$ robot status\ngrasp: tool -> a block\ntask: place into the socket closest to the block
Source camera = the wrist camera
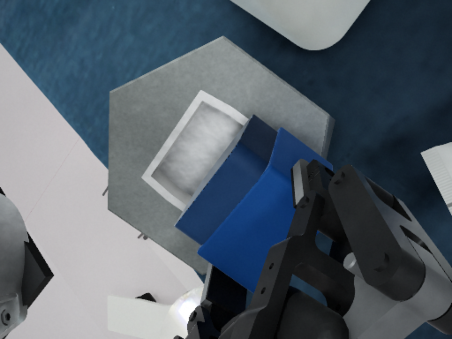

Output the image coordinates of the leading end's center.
(263, 174)

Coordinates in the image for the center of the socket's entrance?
(211, 165)

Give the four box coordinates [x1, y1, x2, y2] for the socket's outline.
[148, 97, 278, 227]

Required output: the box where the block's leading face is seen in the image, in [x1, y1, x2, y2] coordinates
[207, 117, 331, 230]

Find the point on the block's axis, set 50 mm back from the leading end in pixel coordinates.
(250, 214)

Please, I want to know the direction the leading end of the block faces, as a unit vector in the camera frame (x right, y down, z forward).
[0.21, -0.40, 0.89]

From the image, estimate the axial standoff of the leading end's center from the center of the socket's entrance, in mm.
12.0 mm

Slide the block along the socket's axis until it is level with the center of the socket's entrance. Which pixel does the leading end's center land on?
(263, 169)

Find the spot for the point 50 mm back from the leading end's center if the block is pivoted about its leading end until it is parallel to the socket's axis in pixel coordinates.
(261, 200)

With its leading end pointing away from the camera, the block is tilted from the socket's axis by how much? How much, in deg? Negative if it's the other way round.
-10

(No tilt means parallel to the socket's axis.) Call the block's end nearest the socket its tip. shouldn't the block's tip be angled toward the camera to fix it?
no

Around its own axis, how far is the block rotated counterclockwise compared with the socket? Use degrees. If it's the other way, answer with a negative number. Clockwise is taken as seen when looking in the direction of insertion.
0

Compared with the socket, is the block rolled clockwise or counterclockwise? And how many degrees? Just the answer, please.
0 degrees

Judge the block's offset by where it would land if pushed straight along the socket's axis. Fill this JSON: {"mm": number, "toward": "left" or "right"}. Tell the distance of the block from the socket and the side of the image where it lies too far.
{"mm": 33.2, "toward": "right"}

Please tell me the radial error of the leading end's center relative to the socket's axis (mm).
34.1 mm

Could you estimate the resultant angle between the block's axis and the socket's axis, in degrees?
11 degrees
